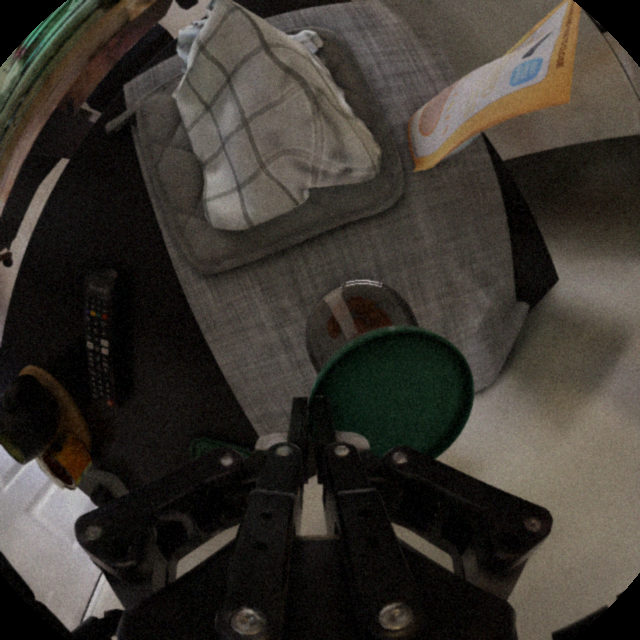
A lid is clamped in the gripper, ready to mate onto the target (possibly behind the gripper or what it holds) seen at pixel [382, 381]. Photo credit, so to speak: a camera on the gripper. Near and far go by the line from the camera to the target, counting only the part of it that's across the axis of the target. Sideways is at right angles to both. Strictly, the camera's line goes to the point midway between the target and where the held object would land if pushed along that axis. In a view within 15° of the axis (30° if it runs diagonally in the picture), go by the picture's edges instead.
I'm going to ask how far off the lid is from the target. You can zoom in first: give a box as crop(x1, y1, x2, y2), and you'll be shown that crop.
crop(290, 230, 550, 490)
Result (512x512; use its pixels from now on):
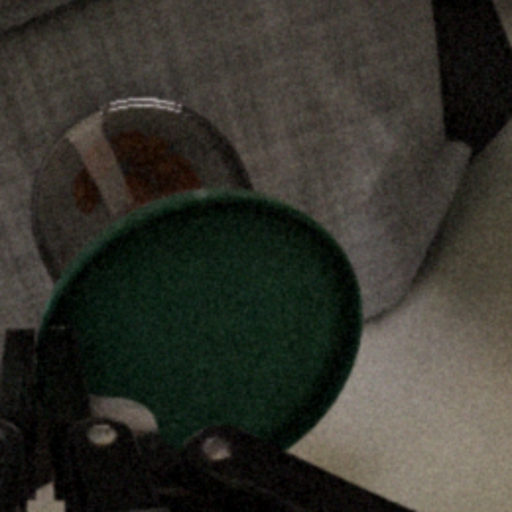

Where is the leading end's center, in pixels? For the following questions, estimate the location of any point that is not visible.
[204, 348]

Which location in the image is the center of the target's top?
[182, 298]

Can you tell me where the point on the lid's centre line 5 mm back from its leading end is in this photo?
[209, 358]

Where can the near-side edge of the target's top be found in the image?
[137, 201]

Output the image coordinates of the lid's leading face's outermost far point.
[249, 450]

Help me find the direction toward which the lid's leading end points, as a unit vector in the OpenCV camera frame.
[-0.03, -0.24, 0.97]

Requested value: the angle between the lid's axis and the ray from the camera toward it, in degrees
36°

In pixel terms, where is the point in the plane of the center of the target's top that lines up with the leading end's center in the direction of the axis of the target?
[182, 298]

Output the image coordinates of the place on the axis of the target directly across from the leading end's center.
[204, 348]

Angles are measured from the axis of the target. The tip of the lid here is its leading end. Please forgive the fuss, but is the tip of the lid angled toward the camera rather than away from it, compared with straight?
No

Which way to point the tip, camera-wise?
Toward the camera.

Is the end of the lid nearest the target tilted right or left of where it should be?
left

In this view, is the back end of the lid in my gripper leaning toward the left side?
No

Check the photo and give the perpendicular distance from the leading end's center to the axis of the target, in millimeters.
0 mm
